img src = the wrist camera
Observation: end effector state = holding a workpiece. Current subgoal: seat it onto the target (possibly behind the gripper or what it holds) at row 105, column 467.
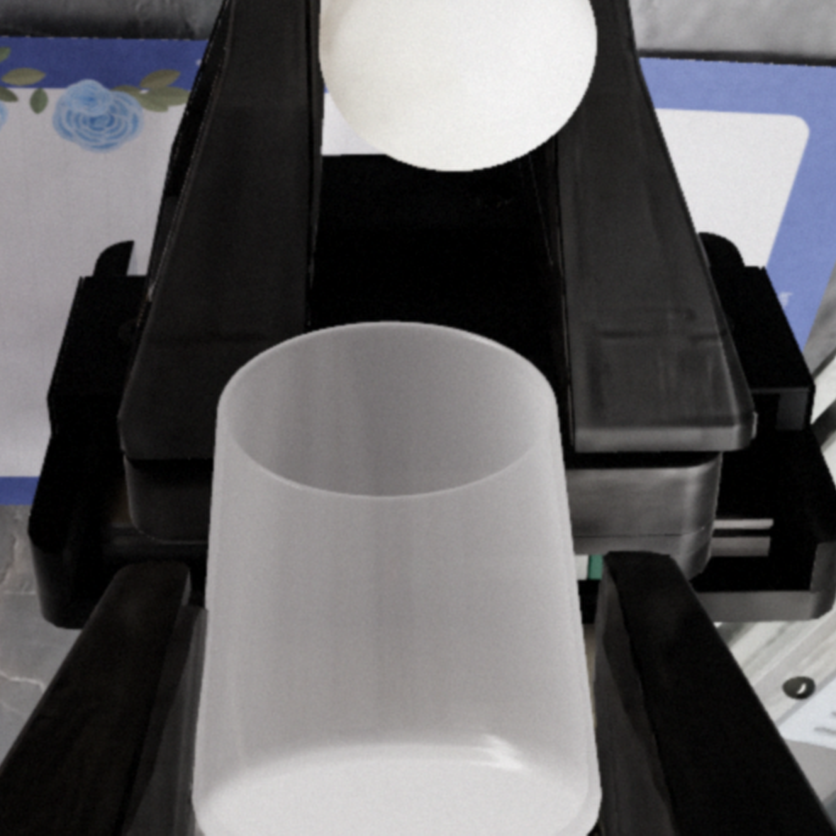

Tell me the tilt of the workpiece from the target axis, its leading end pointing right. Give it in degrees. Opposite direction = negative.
1

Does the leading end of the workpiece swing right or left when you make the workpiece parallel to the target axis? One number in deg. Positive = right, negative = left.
-1
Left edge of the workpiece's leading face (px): [219, 424]

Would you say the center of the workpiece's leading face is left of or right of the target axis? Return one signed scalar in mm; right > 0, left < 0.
-8.1
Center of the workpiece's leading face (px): [386, 417]

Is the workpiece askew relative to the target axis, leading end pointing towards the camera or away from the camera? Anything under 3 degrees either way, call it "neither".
Towards
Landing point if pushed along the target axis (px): [379, 215]
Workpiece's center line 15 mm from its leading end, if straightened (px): [393, 603]
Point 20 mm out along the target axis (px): [489, 290]
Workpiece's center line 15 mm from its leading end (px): [391, 617]

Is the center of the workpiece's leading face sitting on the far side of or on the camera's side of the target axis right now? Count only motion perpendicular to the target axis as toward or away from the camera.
Far side
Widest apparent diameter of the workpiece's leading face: 338 px
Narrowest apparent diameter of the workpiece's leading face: 179 px
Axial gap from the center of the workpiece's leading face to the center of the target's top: 21.1 mm
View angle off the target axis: 41 degrees
